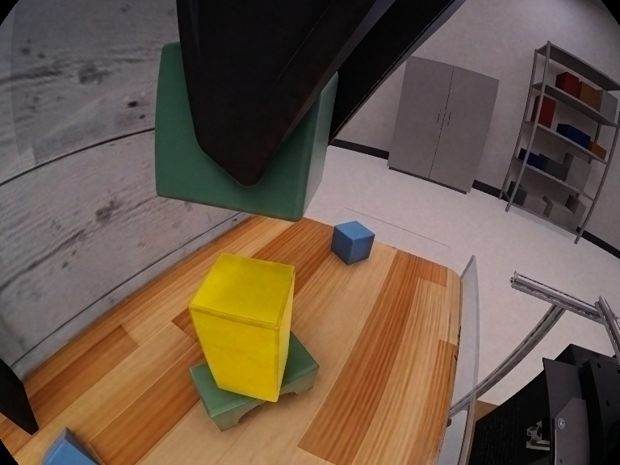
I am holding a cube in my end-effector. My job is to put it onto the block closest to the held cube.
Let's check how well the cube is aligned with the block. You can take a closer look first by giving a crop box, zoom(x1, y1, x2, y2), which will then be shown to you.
zoom(60, 110, 360, 410)
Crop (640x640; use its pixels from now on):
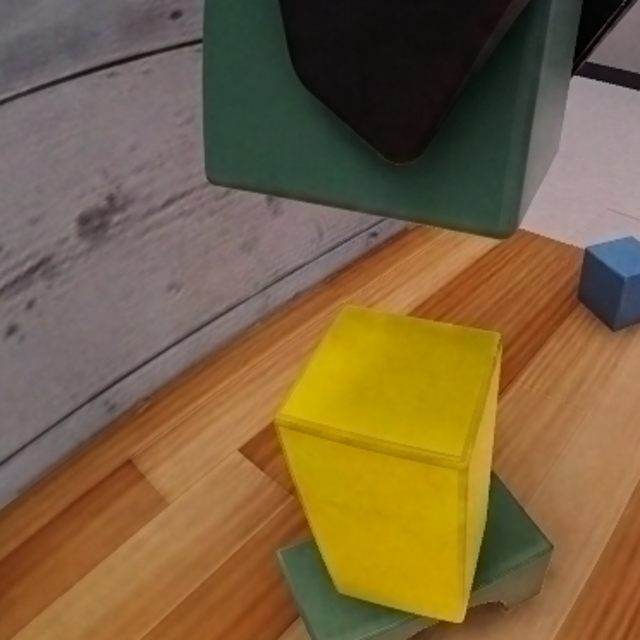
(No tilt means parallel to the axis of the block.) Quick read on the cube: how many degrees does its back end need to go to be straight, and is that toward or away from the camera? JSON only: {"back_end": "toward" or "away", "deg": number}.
{"back_end": "toward", "deg": 6}
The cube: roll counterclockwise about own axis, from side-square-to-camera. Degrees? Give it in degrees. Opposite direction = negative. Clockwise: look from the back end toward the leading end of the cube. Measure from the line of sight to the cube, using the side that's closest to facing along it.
-21
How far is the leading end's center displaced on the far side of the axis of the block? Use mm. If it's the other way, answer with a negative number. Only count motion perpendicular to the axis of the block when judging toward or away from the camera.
-7
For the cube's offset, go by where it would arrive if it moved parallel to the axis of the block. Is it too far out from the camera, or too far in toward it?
Too far in toward the camera, 7 mm.
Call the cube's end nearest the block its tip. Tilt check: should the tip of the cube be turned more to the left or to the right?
right
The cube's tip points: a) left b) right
a
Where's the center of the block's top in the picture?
(394, 371)
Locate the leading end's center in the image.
(402, 167)
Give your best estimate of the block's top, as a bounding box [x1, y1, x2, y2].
[268, 301, 504, 466]
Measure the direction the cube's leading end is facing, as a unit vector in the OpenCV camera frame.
[-0.14, 0.89, 0.43]
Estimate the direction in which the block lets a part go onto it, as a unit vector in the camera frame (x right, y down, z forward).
[-0.11, 0.84, 0.53]
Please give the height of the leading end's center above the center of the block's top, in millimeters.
36 mm
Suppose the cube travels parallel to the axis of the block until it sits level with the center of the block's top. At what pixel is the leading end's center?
(410, 407)
